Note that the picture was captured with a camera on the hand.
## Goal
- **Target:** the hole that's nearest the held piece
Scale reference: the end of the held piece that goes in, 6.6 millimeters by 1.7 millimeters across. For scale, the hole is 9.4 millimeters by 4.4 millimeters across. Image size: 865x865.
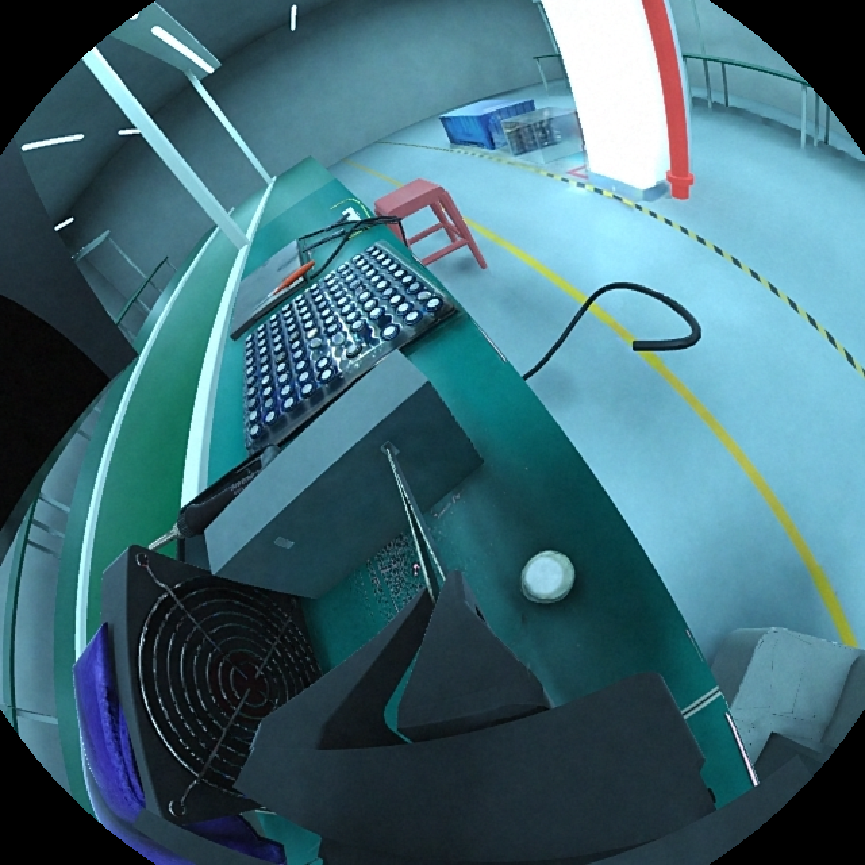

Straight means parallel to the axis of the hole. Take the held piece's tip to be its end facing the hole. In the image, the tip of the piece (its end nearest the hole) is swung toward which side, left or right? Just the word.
right
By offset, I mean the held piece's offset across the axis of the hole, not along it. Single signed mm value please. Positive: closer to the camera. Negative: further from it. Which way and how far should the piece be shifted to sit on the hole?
-5.0
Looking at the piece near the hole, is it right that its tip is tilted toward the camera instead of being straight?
Yes
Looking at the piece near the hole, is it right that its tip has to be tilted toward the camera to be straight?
No
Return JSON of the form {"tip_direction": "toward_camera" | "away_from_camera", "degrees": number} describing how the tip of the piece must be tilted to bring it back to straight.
{"tip_direction": "away_from_camera", "degrees": 11}
